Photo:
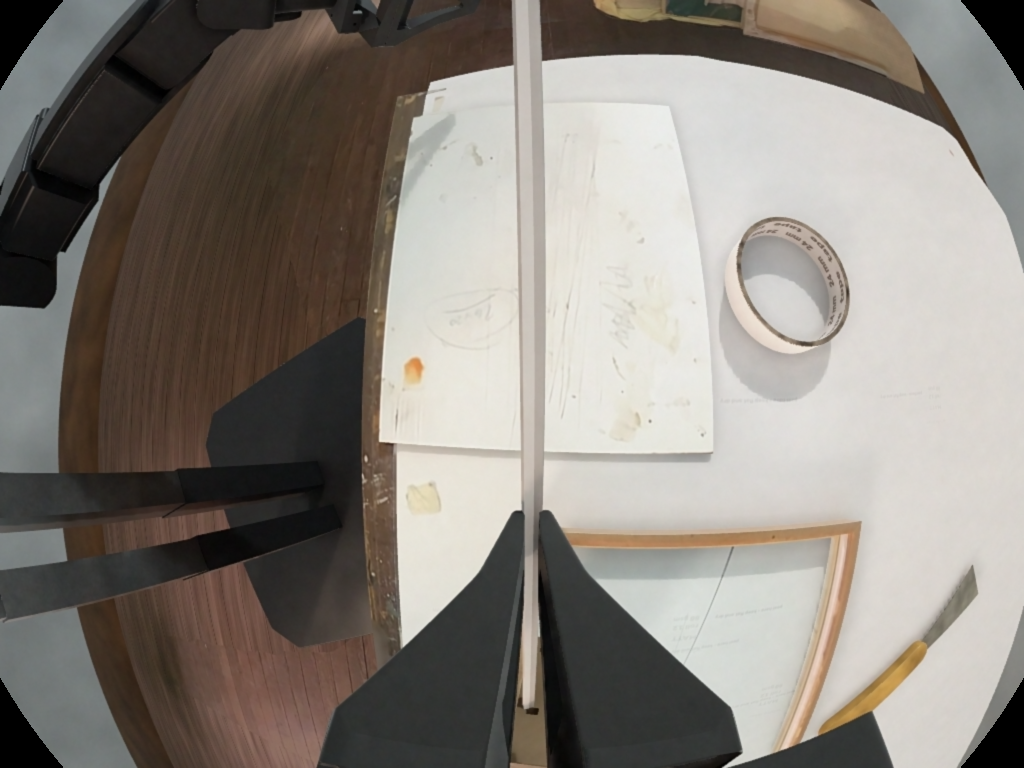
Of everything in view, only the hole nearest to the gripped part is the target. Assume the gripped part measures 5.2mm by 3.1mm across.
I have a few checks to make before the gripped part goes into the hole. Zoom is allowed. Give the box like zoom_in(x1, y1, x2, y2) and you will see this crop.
zoom_in(480, 660, 580, 760)
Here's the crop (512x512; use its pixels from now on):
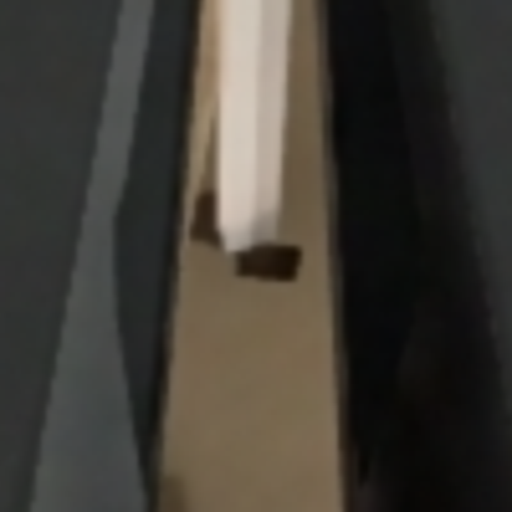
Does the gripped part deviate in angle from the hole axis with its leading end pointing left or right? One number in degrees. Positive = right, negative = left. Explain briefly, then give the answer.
Leading end at [248, 234]
50 mm back along its center line: [254, 13]
If it were straight, that would be at [252, 21]
The difference has a component of 1.0 px right
At about 12.85 px/mm, that's 1.0 / 12.85 = 0.1 mm
Its back end leans asin(0.1 / 50) = 0° that way
=> 0
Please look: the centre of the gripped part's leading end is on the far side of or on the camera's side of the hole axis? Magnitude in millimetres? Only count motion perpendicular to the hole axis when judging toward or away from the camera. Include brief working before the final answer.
Leading end at [248, 234], hole at [266, 261]
Gap along the axis ≈ 0.1 mm
Pushed straight in, it lands at [248, 234]
Its miss has a component of 26.6 px away from the camera
Scale that way ≈ 8.85 px/mm
Offset = 26.6 / 8.85 = 3.0 mm
=> 3.0 mm to the far side
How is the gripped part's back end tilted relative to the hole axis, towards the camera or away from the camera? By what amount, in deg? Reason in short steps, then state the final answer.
Leading end at [248, 234]
50 mm back along its center line: [254, 13]
If it were straight, that would be at [252, 21]
The difference has a component of 8.2 px away from the camera
At about 10.6 px/mm, that's 8.2 / 10.6 = 0.8 mm
Its back end leans asin(0.8 / 50) = 1° that way, so its leading end points towards the camera
=> 1° away
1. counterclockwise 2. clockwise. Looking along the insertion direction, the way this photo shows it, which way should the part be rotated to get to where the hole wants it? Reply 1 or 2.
2
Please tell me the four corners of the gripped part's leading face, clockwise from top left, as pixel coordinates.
[218, 226], [270, 215], [278, 241], [225, 253]
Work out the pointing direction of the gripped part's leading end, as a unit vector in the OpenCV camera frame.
[0.02, 0.92, 0.39]
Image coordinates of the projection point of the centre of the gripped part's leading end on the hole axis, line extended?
[266, 261]
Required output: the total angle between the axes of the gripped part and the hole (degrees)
1
